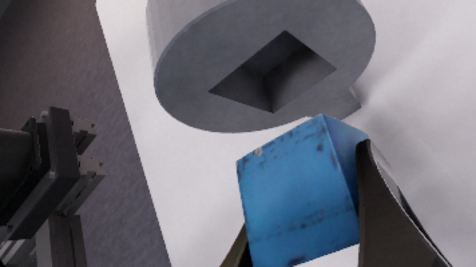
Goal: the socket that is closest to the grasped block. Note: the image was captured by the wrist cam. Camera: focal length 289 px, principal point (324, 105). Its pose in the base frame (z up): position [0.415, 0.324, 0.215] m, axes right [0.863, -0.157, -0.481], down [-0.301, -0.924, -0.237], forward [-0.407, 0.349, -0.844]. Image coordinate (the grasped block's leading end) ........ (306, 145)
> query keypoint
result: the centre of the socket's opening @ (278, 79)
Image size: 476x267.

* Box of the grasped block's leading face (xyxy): [233, 110, 368, 168]
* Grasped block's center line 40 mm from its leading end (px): (330, 227)
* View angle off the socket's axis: 56°
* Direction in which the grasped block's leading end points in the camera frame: [-0.30, -0.85, 0.44]
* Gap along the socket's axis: 40.0 mm
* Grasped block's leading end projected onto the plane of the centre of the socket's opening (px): (282, 82)
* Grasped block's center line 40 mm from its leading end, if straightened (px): (336, 225)

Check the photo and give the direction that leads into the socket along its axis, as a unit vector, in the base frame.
[-0.24, 0.97, 0.00]

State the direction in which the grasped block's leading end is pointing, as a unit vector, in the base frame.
[-0.18, 0.98, -0.02]

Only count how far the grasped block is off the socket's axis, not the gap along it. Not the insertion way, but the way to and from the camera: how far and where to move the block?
4.6 mm closer to the camera

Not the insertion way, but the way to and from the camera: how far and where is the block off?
4.6 mm too far from the camera

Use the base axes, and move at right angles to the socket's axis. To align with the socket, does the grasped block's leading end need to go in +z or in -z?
+z

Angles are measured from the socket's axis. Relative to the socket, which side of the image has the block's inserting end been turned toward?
Right

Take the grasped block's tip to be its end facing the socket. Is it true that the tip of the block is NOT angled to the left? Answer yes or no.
yes
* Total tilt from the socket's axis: 4°
